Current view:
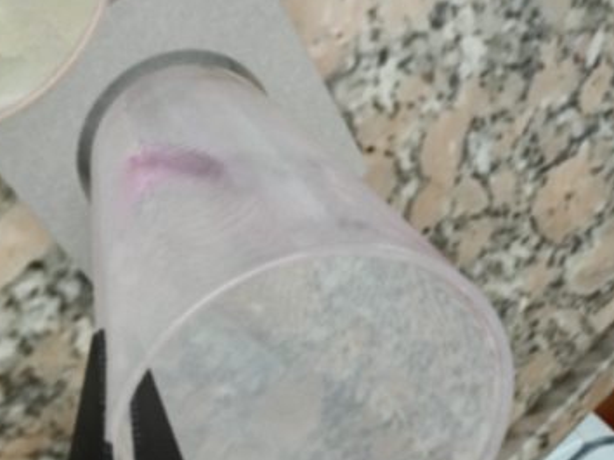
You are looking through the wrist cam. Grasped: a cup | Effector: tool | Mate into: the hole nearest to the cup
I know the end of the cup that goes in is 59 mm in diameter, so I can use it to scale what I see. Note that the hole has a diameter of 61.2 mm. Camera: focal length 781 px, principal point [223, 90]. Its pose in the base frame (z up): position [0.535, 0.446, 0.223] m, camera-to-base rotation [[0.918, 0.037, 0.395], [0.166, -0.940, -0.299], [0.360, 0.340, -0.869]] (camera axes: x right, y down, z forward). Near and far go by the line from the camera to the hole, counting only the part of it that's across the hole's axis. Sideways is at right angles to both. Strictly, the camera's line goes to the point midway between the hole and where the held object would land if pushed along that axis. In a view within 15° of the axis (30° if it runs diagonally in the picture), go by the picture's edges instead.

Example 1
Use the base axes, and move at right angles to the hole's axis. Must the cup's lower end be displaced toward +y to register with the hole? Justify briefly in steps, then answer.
Move to the right ≈ -0.7 mm, along [0.74, 0.68, 0.00]
Move away from the viewer ≈ 0.5 mm, along [0.68, -0.74, 0.00]
y: -0.7 × 0.68 + 0.5 × -0.74 = -0.8 mm
=> no

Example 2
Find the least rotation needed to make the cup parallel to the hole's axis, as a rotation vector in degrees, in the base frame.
[1, 8, 0]

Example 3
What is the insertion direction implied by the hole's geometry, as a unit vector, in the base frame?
[0.00, 0.00, -1.00]

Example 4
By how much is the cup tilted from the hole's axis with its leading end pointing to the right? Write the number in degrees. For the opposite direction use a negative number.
5

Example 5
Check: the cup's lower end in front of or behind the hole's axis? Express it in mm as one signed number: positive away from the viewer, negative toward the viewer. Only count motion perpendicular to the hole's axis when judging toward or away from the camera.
-0.5

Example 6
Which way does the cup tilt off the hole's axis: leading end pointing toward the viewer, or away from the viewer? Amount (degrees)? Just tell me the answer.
7° away
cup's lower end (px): [187, 153]
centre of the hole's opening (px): [180, 149]
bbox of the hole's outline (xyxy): [77, 49, 275, 241]
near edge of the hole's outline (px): [122, 73]
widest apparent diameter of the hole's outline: 210 px
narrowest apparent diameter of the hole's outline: 179 px
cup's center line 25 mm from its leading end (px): [205, 191]
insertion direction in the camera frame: [-0.36, -0.34, 0.87]
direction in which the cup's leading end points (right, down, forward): [-0.23, -0.31, 0.92]
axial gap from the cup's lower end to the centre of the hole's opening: 5.3 mm
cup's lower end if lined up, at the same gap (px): [186, 156]
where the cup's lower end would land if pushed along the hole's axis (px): [181, 146]
